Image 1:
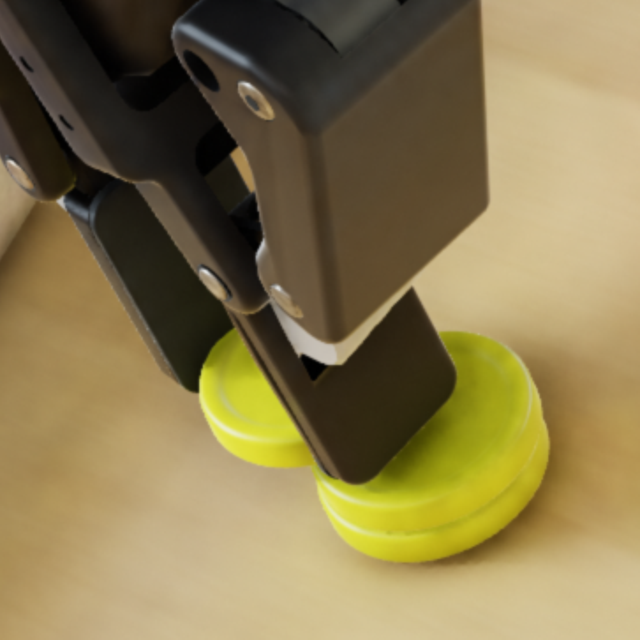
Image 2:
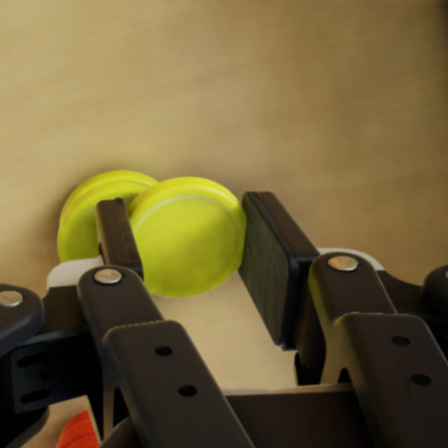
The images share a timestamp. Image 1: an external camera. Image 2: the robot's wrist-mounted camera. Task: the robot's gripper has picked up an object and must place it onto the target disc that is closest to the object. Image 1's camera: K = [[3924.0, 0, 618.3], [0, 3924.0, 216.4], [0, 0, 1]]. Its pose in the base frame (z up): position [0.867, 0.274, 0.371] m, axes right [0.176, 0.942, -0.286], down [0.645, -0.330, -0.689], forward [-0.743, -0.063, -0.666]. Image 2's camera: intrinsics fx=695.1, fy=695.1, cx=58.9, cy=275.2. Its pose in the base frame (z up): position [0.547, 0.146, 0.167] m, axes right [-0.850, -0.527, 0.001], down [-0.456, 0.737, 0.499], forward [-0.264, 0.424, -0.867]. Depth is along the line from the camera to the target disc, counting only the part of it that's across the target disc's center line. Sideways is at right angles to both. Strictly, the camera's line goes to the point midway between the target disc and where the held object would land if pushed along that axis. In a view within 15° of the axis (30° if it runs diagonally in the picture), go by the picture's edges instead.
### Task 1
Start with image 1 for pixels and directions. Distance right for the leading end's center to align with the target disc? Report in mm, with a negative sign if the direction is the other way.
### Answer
9.7
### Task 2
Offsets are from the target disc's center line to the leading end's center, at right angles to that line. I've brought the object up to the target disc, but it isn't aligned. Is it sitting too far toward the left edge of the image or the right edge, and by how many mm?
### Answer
The left edge, 9.7 mm
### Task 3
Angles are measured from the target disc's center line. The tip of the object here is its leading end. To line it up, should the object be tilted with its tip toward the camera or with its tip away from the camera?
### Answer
Tilt it 2° with its tip away from the camera.
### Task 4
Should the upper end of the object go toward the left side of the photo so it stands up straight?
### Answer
Yes
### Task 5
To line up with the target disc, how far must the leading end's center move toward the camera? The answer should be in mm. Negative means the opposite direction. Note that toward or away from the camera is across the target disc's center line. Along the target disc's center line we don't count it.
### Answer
11.8
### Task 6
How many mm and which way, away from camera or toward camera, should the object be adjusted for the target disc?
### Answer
11.8 mm toward the camera.
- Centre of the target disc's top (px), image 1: (417, 415)
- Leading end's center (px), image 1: (322, 386)
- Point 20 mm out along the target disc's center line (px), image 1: (368, 315)
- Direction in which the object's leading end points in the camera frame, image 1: [0.26, 0.73, 0.63]
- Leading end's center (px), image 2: (180, 234)
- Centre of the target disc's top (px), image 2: (120, 247)
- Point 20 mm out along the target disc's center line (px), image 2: (127, 288)
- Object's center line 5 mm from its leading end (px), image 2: (184, 244)
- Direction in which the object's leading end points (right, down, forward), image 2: [-0.02, -0.55, 0.84]
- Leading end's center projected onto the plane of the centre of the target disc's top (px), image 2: (179, 230)
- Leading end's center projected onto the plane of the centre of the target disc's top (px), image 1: (326, 394)
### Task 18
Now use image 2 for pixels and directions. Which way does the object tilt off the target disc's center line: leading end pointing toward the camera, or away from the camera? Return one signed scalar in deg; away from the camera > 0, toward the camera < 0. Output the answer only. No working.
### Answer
-3
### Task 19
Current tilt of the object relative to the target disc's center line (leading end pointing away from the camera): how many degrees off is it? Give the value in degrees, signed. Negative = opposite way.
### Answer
-3
